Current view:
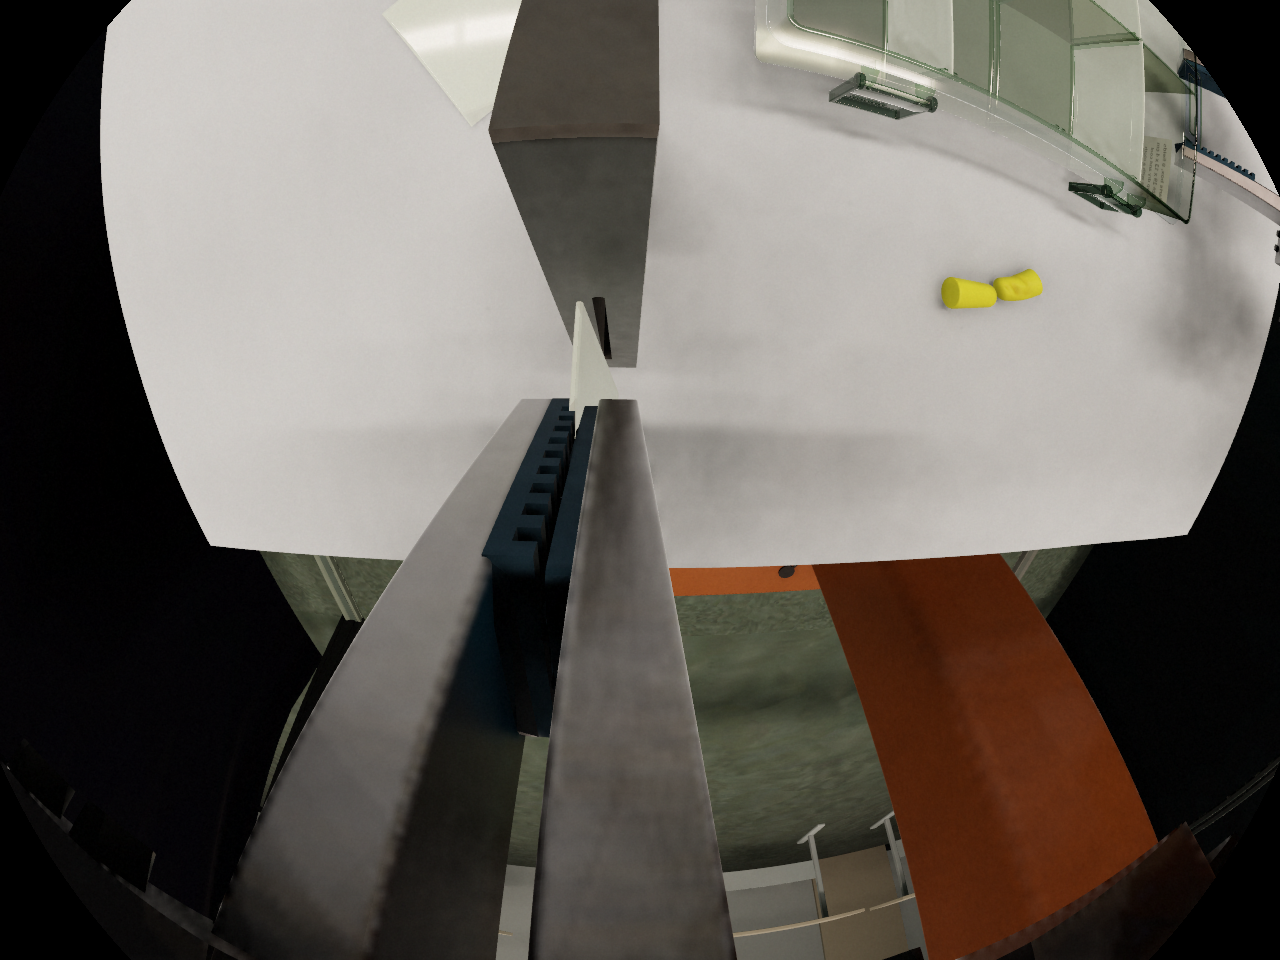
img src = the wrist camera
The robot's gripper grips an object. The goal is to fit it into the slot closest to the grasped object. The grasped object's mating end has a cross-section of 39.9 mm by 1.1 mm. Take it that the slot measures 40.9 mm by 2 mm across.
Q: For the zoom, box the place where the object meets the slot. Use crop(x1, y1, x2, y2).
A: crop(510, 250, 720, 460)
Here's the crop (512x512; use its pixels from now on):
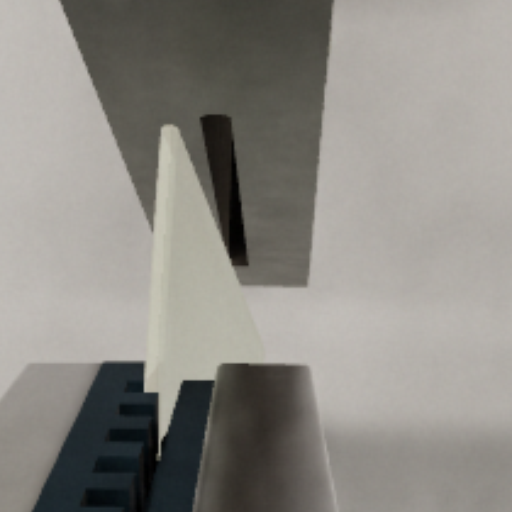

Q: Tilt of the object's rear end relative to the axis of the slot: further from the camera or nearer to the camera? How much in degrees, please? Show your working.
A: Leading end at (222, 251)
10 mm back along its center line: (217, 373)
If it were straight, that would be at (219, 377)
The difference has a component of 3.1 px nearer to the camera
At about 2.03 px/mm, that's 3.1 / 2.03 = 1.5 mm
Its rear end leans asin(1.5 / 10) = 9° that way, so its leading end points further from the camera
So: nearer, 9°

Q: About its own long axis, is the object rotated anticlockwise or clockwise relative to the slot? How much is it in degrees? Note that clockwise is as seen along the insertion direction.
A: anticlockwise, 7°

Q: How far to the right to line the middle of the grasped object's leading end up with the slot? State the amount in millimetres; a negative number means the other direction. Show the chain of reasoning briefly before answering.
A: Leading end at (222, 251), slot at (228, 205)
Gap along the axis ≈ 5.1 mm
Pushed straight in, it lands at (224, 189)
Its miss has a component of 4.9 px to the left
Scale that way ≈ 12.52 px/mm
Offset = 4.9 / 12.52 = 0.4 mm
So: 0.4

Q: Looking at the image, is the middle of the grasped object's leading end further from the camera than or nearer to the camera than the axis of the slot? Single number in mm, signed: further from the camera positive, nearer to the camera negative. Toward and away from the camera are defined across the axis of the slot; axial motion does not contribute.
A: -4.5

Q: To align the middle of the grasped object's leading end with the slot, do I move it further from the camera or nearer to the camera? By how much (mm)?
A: further, 4.5 mm
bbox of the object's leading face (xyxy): [163, 125, 262, 336]
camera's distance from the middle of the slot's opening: 9.8 cm
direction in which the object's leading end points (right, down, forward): [0.01, -0.99, 0.15]
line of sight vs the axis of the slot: 73°
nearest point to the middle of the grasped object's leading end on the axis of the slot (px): (227, 265)
